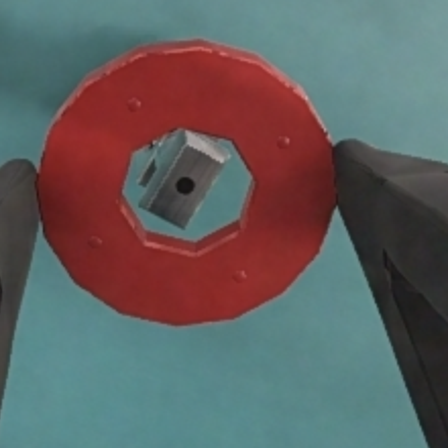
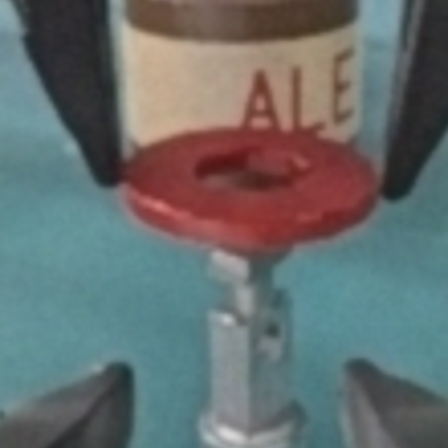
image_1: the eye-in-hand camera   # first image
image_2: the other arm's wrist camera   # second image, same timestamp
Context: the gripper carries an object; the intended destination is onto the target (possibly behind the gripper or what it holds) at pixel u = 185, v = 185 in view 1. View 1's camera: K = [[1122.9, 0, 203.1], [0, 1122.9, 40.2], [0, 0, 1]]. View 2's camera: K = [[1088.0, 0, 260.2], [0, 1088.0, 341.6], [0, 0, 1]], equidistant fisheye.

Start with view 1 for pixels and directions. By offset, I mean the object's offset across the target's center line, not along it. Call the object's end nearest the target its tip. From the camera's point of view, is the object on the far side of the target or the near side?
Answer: The near side
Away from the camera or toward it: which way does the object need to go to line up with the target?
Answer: away
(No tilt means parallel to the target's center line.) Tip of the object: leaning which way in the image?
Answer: Right
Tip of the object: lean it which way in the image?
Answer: Left
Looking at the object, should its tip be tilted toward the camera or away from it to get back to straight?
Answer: away
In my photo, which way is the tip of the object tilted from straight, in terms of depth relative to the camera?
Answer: Toward the camera
